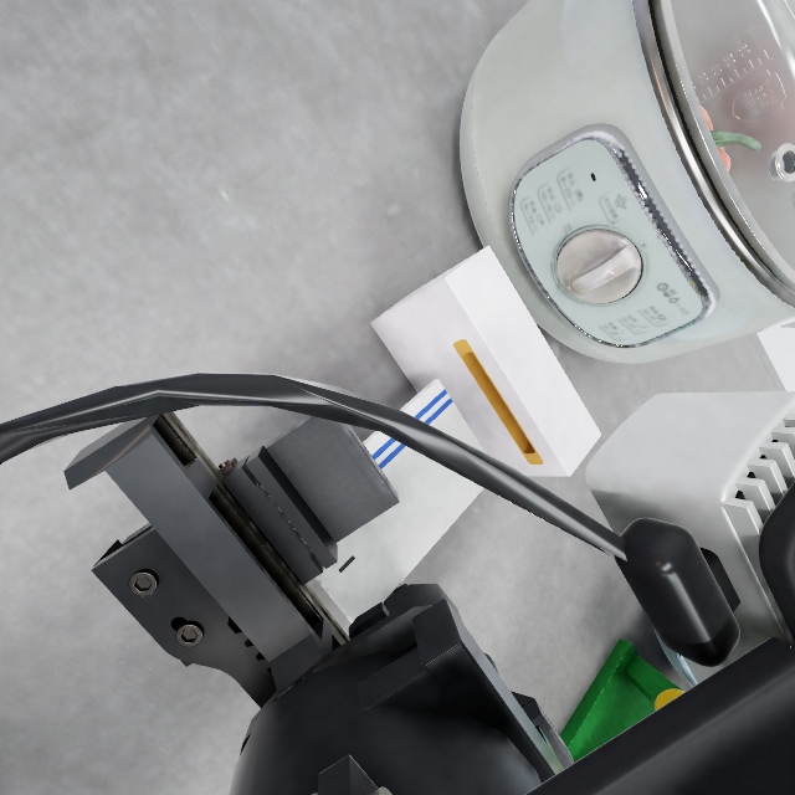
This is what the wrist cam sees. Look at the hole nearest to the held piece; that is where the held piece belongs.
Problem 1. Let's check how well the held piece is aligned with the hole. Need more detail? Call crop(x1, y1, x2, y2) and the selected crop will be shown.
crop(240, 240, 630, 630)
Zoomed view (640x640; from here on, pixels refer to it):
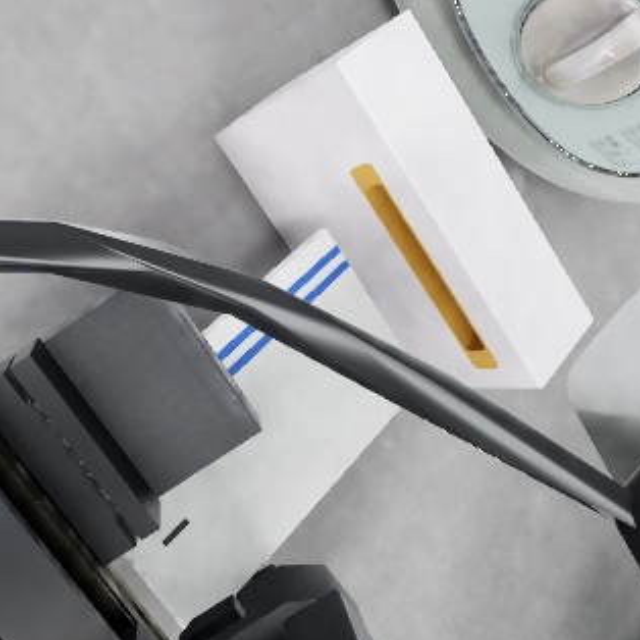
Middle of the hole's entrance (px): [425, 270]
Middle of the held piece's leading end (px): [373, 306]
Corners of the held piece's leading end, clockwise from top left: [320, 230], [328, 228], [424, 379], [414, 378]
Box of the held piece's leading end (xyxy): [320, 228, 424, 379]
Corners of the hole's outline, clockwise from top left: [362, 189], [380, 182], [487, 350], [466, 351]
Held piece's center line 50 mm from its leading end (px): [257, 422]
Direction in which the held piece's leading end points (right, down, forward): [0.67, -0.58, 0.47]
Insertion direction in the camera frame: [0.66, -0.57, 0.48]
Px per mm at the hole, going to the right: 3.4
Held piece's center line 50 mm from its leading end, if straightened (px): [259, 422]
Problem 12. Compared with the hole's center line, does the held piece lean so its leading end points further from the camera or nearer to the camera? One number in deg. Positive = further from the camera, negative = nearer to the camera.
-1
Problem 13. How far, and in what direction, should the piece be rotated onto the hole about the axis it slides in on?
2 degrees counterclockwise
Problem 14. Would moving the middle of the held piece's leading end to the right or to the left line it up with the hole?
Right
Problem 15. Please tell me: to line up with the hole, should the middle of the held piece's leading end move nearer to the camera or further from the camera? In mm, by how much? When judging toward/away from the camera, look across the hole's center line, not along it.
Nearer, 5.9 mm
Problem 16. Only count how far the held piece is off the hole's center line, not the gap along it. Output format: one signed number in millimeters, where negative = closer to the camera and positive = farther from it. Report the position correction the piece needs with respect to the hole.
-5.9
